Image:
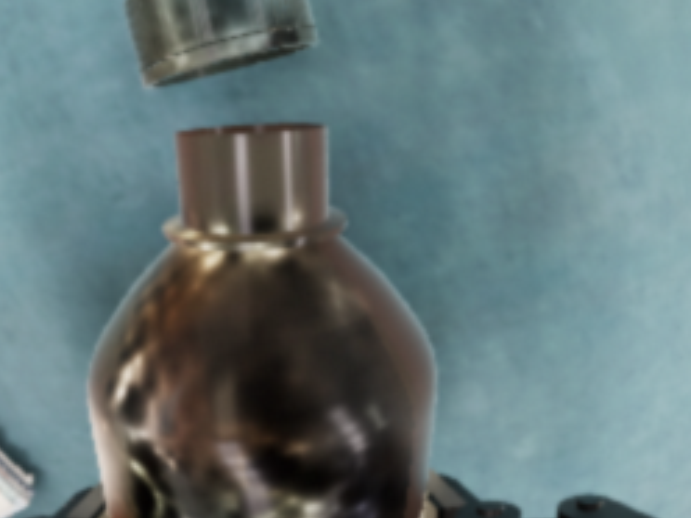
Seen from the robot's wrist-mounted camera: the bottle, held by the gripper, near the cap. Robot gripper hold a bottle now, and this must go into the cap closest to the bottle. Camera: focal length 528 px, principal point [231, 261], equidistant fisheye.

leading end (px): [250, 128]
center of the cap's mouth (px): [231, 65]
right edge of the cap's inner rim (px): [311, 45]
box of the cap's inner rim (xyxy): [151, 44, 311, 86]
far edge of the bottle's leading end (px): [249, 124]
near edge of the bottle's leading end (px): [251, 132]
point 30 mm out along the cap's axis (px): [275, 233]
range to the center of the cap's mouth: 9.0 cm
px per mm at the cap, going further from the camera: 0.4
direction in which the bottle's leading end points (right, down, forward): [-0.06, -0.95, -0.30]
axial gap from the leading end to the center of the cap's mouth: 11 mm
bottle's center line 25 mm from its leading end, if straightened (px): [285, 268]
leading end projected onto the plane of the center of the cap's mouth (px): [232, 63]

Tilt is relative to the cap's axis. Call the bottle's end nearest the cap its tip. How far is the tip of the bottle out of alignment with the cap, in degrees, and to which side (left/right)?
11 degrees, right

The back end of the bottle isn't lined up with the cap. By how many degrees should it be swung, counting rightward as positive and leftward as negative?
+11°

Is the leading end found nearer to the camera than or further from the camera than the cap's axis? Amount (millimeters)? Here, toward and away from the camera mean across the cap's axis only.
Can't tell exactly from this view: probably between 9 mm nearer and 20 mm further. I'd look again from closer, or from another side.
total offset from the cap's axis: 2 mm
